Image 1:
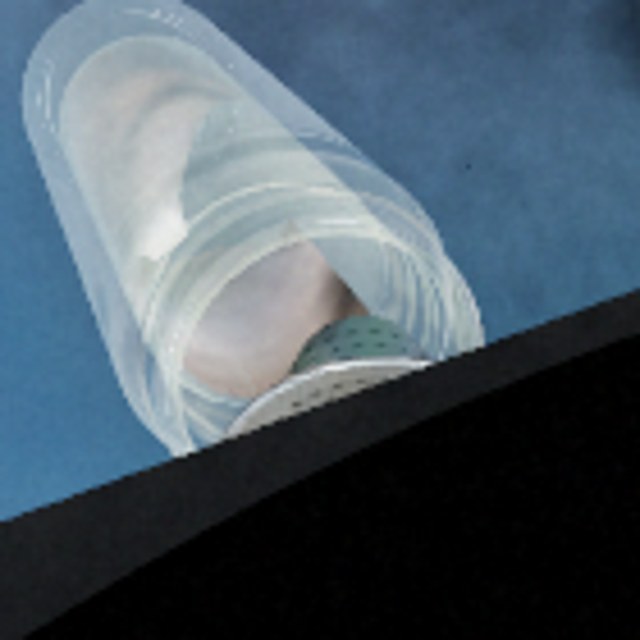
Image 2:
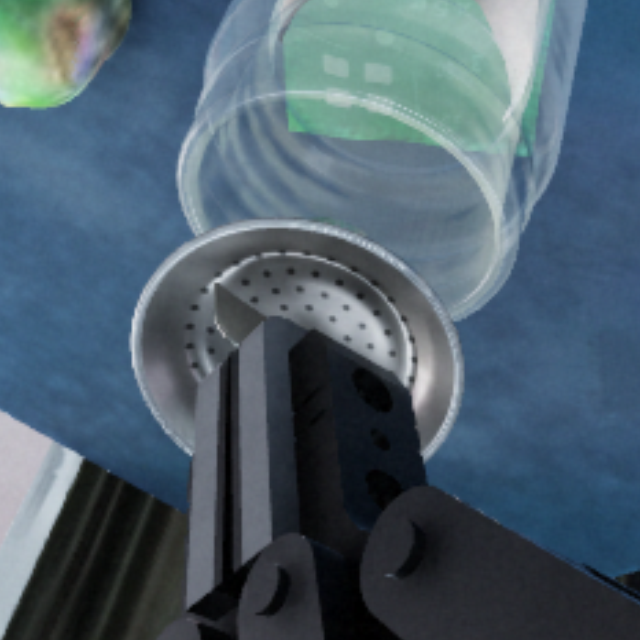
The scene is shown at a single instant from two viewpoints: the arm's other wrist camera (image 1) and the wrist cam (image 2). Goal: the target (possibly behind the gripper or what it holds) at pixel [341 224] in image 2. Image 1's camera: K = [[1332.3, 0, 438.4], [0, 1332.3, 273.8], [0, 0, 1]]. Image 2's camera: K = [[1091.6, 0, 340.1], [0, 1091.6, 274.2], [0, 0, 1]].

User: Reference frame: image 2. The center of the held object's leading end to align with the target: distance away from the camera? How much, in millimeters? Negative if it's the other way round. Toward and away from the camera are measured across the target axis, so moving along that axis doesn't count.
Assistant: -5.4
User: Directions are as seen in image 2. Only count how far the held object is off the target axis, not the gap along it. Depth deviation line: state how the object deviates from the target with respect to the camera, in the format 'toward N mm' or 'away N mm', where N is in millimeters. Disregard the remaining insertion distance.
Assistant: away 5.4 mm
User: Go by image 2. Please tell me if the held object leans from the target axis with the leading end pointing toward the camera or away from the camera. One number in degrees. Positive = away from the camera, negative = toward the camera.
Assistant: 20
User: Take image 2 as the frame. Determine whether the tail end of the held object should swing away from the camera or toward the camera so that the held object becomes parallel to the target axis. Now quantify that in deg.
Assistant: away, 20°
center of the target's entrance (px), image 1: (328, 377)
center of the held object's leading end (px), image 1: (359, 365)
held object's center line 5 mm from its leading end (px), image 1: (362, 386)
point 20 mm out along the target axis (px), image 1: (366, 431)
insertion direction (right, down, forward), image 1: [-0.36, -0.34, 0.87]
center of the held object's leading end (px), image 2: (325, 273)
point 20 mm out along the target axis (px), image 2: (307, 320)
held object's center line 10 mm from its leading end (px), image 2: (315, 306)
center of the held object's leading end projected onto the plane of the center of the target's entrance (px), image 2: (335, 246)
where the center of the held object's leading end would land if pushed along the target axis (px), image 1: (348, 351)
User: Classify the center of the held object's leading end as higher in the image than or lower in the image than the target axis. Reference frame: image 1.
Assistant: higher
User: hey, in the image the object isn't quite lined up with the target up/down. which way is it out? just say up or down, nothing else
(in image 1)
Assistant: up
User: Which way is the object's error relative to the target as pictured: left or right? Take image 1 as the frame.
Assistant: Right
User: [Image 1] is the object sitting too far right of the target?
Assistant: yes
